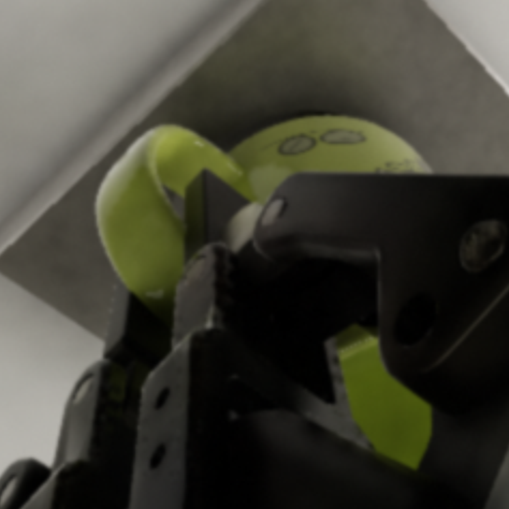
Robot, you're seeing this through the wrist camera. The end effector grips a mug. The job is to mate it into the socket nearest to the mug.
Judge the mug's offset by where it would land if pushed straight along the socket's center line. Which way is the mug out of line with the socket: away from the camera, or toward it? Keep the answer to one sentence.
It is out of line toward the camera.
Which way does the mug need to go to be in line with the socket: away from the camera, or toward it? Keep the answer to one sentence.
It needs to go away from the camera.
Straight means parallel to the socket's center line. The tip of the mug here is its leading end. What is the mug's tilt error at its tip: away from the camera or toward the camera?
The tip is off by 3° away from the camera.
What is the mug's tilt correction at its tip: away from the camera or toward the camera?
The tip needs 3° toward the camera.
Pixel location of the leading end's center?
x=314, y=237
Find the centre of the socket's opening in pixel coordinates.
x=293, y=223
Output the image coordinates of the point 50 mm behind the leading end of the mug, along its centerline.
x=358, y=346
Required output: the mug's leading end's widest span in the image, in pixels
266 px
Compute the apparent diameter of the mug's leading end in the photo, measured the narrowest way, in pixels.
226 px
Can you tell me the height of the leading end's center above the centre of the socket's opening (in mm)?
22.5 mm
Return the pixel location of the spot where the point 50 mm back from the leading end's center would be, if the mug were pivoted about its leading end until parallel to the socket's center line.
x=361, y=354
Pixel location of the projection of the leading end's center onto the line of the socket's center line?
x=308, y=264
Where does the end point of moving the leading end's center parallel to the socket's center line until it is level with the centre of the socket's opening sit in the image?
x=298, y=198
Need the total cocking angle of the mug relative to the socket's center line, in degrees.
3°
